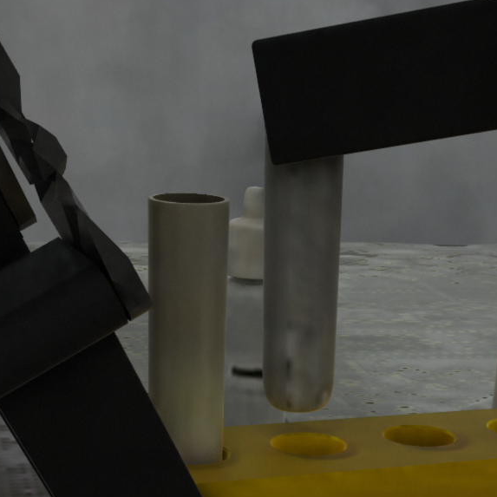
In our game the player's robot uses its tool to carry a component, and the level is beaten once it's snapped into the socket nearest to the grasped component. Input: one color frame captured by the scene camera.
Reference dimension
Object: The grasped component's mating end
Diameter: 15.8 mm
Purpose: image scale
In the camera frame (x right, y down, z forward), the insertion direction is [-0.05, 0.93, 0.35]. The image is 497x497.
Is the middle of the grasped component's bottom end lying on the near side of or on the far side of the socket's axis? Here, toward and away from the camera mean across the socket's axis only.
far side
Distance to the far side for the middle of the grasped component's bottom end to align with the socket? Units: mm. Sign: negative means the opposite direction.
-6.4
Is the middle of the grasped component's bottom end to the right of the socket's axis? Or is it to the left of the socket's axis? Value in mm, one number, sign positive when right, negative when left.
-2.8
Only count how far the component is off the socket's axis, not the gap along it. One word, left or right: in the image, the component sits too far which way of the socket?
left
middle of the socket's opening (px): (308, 443)
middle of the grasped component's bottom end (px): (297, 407)
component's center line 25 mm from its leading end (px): (300, 294)
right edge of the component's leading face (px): (327, 408)
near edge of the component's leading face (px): (297, 415)
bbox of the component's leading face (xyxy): [268, 399, 327, 415]
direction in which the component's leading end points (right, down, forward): [-0.02, 0.94, 0.35]
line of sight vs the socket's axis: 73 deg
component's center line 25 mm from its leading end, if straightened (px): (303, 295)
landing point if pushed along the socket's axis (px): (296, 434)
